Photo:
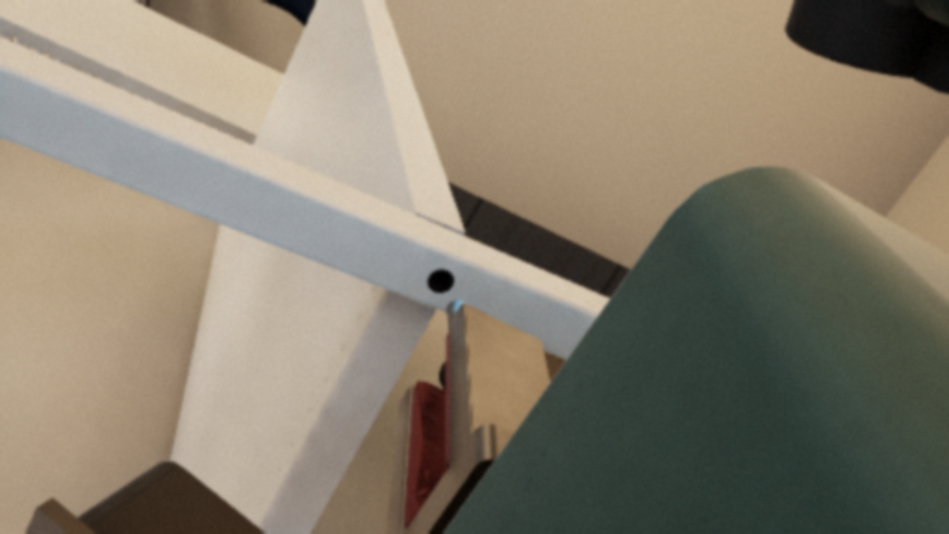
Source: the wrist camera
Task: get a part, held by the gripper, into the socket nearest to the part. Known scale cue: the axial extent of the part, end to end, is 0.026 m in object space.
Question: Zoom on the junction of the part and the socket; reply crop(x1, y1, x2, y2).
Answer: crop(340, 200, 530, 390)
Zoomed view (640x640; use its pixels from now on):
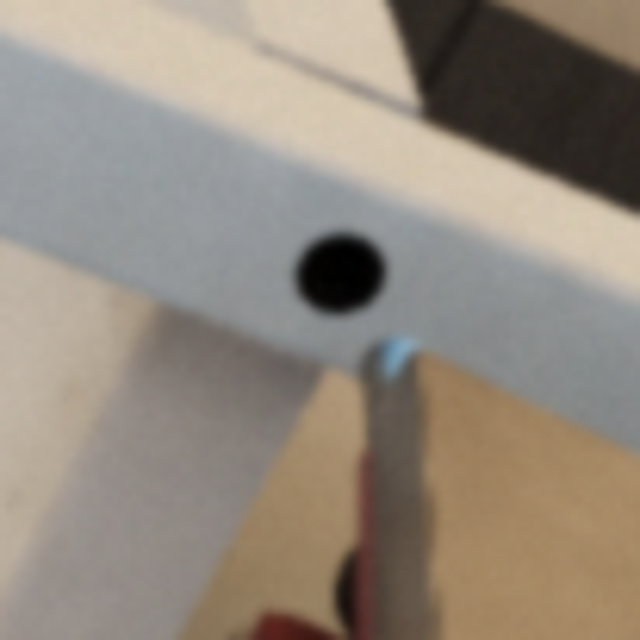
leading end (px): [396, 364]

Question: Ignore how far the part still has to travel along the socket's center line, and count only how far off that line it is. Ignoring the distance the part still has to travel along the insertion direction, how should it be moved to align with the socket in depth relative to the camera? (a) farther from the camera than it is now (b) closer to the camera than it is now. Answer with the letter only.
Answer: a
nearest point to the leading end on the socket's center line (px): [374, 402]
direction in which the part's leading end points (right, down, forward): [-0.08, -0.48, 0.88]

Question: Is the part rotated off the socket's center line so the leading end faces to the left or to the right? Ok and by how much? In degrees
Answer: Unclear from this view: somewhere between 19.0° left and 24.0° right. A closer look or another angle would help.
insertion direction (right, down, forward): [-0.16, -0.46, 0.87]
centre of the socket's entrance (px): [340, 274]
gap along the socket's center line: 17 mm

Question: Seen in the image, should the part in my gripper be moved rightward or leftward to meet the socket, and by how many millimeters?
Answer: Leftward, 2 mm
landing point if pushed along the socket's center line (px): [360, 238]
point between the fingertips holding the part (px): [435, 587]
